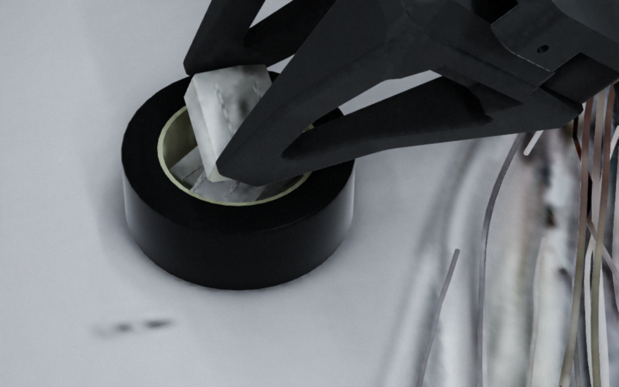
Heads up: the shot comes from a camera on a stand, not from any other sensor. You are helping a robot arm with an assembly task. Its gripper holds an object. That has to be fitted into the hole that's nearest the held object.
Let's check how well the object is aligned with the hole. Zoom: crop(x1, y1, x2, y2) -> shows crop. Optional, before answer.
crop(100, 40, 370, 310)
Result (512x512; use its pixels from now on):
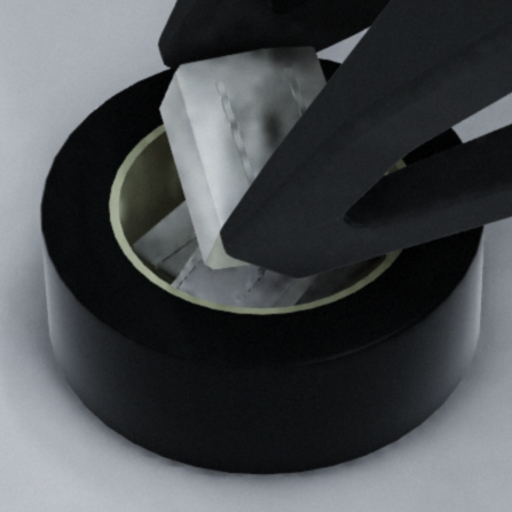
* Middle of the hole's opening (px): (263, 201)
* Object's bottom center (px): (250, 173)
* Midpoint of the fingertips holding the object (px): (224, 162)
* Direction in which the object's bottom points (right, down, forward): [-0.31, 0.57, 0.76]
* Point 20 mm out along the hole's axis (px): (261, 88)
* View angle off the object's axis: 41°
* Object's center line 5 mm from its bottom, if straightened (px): (249, 145)

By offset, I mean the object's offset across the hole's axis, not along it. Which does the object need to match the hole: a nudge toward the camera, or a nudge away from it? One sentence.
It needs a nudge away from the camera.

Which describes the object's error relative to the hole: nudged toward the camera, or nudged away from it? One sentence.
It's nudged toward the camera.

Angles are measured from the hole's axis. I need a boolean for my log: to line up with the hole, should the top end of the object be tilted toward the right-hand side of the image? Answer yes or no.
no

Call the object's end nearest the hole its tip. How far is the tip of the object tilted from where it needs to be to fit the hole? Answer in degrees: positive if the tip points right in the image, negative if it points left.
-17°

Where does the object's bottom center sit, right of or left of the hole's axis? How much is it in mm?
Left, 2 mm

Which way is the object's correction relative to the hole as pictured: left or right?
Right

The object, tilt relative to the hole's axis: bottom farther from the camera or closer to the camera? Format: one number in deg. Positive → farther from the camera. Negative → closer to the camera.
+7

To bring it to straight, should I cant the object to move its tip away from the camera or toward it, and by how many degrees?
Tip toward the camera, 7°
